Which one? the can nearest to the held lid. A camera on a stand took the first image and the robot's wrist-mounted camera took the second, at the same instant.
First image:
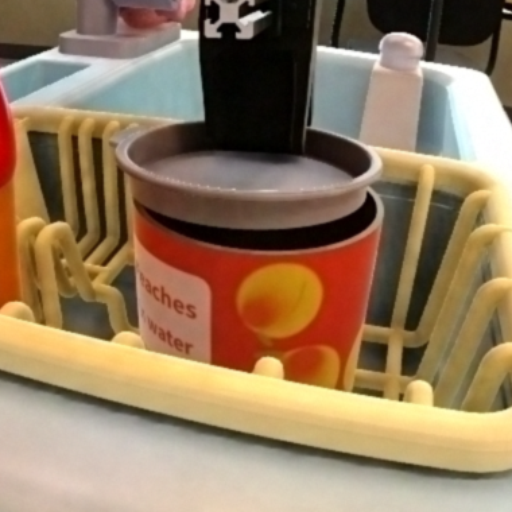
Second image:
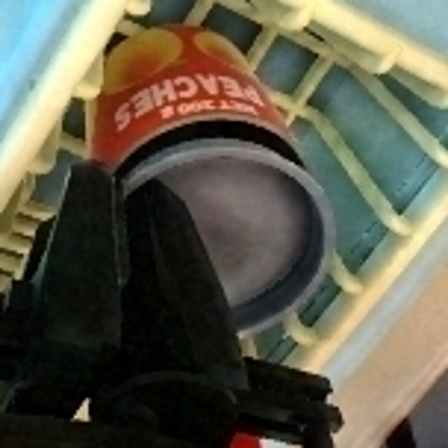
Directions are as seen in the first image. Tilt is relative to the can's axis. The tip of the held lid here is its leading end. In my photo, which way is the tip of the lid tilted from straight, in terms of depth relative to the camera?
Toward the camera
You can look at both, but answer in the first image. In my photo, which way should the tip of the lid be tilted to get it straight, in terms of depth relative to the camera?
Away from the camera
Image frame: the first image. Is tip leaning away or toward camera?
toward
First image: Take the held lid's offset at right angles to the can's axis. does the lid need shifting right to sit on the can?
yes
